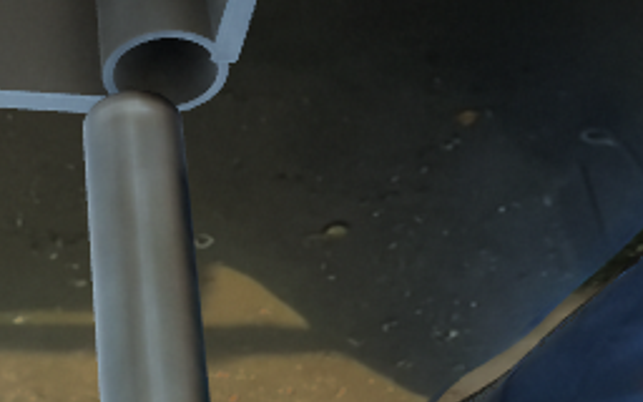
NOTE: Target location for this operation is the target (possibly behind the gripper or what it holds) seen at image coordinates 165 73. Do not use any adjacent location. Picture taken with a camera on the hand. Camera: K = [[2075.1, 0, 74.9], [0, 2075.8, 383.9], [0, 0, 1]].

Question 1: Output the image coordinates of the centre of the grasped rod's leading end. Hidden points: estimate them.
(132, 123)
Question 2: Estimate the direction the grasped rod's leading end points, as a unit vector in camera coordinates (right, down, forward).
[-0.04, -0.81, 0.59]
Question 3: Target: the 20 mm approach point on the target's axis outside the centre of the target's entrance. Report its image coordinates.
(175, 184)
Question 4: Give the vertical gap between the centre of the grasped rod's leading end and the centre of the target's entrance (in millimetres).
6.9 mm
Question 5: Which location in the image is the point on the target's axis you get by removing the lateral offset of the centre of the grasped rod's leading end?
(168, 110)
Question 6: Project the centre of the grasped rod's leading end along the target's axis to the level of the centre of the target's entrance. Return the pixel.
(129, 86)
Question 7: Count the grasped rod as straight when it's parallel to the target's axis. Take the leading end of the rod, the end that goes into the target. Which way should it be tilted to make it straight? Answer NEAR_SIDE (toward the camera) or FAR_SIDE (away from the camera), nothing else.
NEAR_SIDE
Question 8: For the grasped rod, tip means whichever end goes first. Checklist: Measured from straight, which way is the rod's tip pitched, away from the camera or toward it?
The tip is pitched 4° away from the camera.
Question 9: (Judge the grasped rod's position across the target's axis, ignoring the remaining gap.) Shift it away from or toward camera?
Toward
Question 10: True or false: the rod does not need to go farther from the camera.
True
